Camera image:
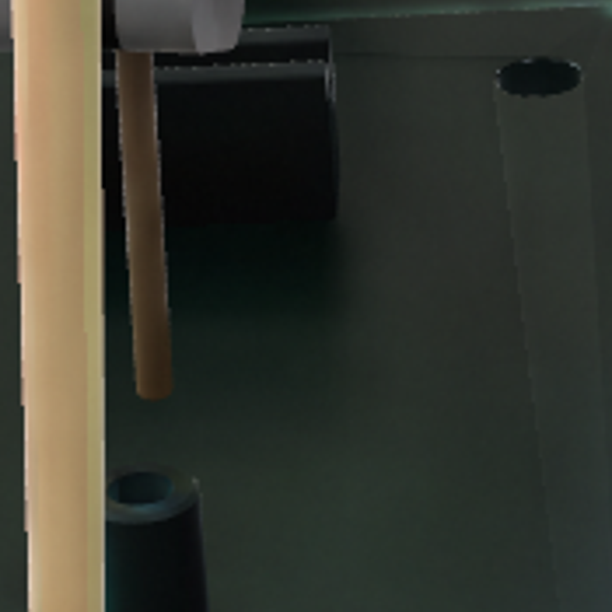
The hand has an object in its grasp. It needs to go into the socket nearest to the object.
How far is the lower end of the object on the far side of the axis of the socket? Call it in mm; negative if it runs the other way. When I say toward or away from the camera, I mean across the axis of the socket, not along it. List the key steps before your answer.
Bottom at [155, 393], socket at [140, 488]
Gap along the axis ≈ 2.9 mm
Pushed straight in, it lands at [158, 429]
Its miss has a component of 57.1 px further from the camera
Scale that way ≈ 7.14 px/mm
Offset = 57.1 / 7.14 = 8.0 mm
Answer: 8.0
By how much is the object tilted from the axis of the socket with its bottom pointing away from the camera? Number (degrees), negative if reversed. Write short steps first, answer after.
Bottom at [155, 393]
20 mm back along its center line: [138, 130]
If it were straight, that would be at [132, 130]
The difference has a component of 0.7 px nearer to the camera
At about 6.78 px/mm, that's 0.7 / 6.78 = 0.1 mm
Its rear end leans asin(0.1 / 20) = 0° that way
Answer: 0
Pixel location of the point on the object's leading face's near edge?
[155, 401]
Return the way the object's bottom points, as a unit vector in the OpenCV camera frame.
[0.05, 0.86, 0.50]
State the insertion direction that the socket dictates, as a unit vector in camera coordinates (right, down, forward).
[0.07, 0.86, 0.50]
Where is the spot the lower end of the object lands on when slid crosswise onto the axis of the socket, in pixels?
[137, 451]
